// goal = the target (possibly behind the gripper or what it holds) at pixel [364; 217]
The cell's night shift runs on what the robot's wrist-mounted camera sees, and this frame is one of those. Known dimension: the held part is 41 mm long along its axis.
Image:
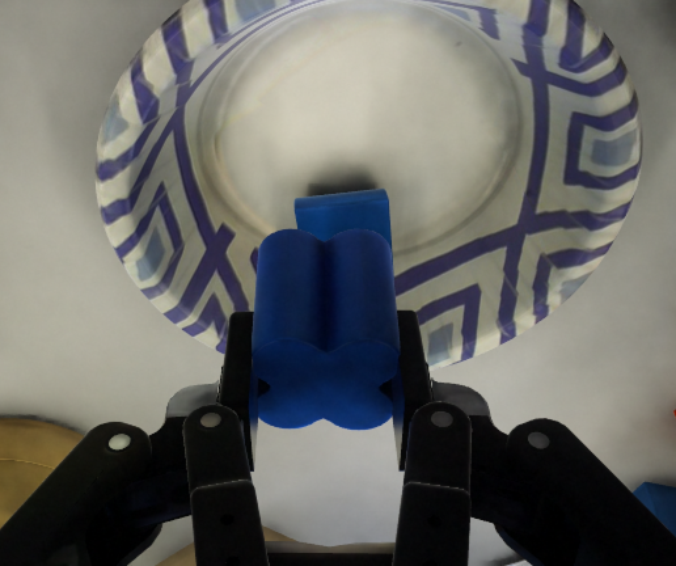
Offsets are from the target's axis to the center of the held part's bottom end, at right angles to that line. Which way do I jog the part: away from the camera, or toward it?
toward
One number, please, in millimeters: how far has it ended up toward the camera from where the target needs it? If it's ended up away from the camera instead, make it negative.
-11.3 mm
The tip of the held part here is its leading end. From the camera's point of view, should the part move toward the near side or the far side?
Toward the near side.
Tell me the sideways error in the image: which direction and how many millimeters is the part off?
Left, 12.5 mm
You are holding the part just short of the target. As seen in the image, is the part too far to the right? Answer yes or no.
No
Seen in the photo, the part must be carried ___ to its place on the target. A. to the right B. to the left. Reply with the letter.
A
